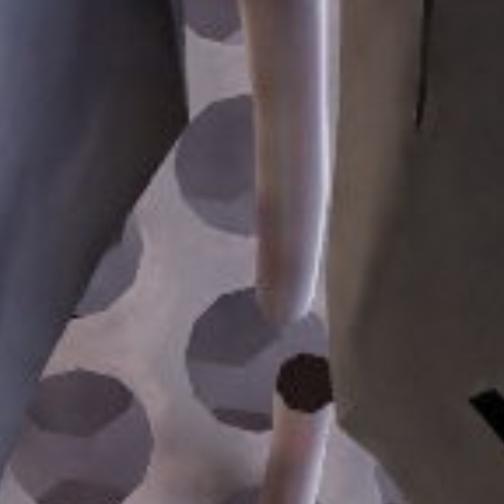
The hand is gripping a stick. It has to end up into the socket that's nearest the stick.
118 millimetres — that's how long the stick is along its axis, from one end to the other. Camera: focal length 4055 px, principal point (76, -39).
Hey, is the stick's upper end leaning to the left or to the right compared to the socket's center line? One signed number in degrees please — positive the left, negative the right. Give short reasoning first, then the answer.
Leading end at (285, 296)
50 mm back along its center line: (252, 44)
If it were straight, that would be at (344, 43)
The difference has a component of 92.4 px to the left
At about 26.27 px/mm, that's 92.4 / 26.27 = 3.5 mm
Its upper end leans asin(3.5 / 50) = 4° that way, so its leading end points to the right
Final answer: 4
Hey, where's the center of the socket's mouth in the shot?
(258, 358)
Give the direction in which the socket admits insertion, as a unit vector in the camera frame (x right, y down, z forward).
[0.00, 0.27, 0.96]
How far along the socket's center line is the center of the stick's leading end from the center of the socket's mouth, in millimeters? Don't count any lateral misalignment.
Can't tell exactly from nearly end-on: probably 10 to 33 mm. A look from the side would help.
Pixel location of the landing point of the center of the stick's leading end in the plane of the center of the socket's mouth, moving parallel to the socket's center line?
(269, 364)
